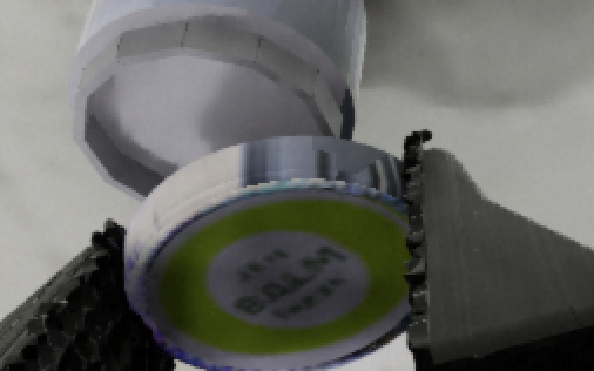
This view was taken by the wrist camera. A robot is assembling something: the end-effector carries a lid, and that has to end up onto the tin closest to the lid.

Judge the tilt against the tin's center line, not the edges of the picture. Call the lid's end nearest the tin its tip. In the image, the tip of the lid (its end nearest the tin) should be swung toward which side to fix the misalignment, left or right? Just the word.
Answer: right
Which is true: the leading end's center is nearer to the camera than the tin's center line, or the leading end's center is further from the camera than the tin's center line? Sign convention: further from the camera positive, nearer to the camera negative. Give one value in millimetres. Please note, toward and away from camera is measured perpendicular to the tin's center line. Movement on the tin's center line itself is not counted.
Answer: 2.6
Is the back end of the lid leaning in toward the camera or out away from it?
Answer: toward
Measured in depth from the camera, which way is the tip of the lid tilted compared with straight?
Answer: Away from the camera
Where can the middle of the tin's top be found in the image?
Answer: x=205, y=141
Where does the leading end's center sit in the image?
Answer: x=284, y=245
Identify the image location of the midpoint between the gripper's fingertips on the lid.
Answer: x=287, y=224
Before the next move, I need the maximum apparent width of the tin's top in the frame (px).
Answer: 266 px
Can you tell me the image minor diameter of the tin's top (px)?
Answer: 167 px
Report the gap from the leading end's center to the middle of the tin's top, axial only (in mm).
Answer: 12.2 mm
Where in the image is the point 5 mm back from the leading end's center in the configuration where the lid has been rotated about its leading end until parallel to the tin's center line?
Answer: x=279, y=276
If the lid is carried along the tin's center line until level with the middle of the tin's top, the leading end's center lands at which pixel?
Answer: x=297, y=171
